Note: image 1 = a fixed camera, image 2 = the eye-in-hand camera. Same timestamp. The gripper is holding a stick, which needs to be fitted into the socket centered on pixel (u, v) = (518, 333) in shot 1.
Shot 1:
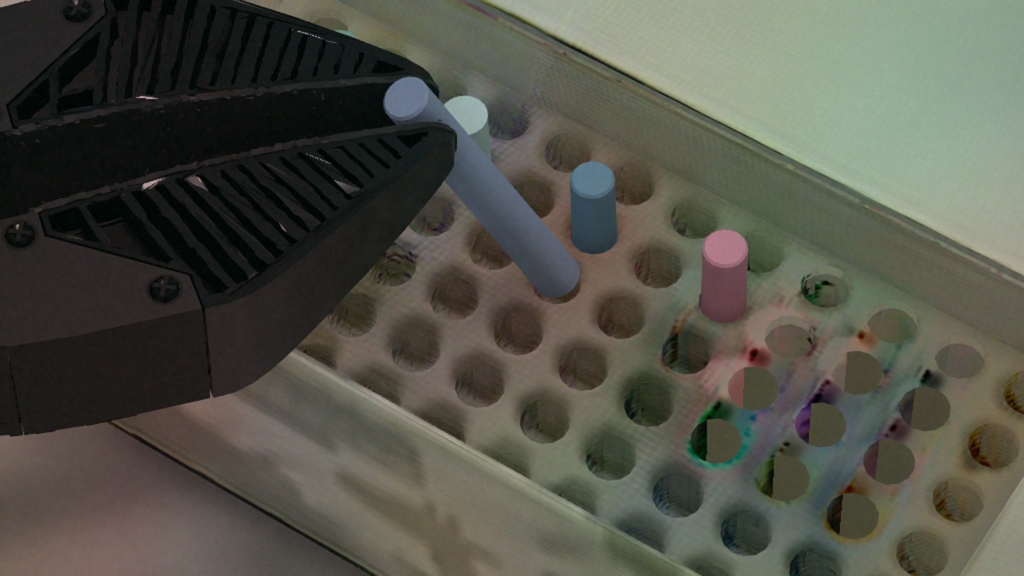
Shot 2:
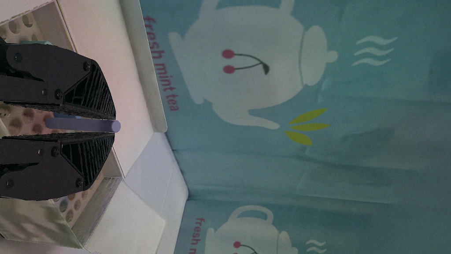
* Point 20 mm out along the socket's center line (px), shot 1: (514, 274)
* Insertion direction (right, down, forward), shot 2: [-0.99, -0.05, 0.16]
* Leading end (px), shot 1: (557, 275)
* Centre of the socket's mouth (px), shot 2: (36, 133)
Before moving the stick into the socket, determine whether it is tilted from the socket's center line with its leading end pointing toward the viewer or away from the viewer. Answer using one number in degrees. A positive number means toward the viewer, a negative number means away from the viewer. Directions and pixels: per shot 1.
-5
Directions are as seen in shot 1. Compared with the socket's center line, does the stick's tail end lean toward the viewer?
Yes
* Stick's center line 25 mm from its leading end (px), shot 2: (71, 124)
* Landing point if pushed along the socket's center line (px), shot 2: (47, 122)
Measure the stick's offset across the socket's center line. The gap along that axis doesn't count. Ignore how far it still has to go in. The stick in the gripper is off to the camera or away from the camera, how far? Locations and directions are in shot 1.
Away from the camera, 10 mm.
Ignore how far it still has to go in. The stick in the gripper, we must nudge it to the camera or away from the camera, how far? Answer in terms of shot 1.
To the camera, 10 mm.
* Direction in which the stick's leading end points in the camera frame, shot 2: [-0.88, -0.04, 0.48]
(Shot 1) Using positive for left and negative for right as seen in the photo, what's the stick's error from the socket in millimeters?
-7 mm
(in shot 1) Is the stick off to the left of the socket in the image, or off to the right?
It's off to the right.
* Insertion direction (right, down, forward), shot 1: [0.04, 0.52, 0.85]
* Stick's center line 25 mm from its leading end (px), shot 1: (506, 216)
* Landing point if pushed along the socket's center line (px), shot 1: (557, 283)
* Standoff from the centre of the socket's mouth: 3 mm
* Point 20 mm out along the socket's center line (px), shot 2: (61, 134)
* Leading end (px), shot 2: (50, 123)
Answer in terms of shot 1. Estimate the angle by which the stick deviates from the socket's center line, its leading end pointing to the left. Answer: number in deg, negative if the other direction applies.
-19
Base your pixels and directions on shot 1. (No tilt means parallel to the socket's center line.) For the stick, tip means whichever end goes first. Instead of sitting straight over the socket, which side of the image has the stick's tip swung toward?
Right
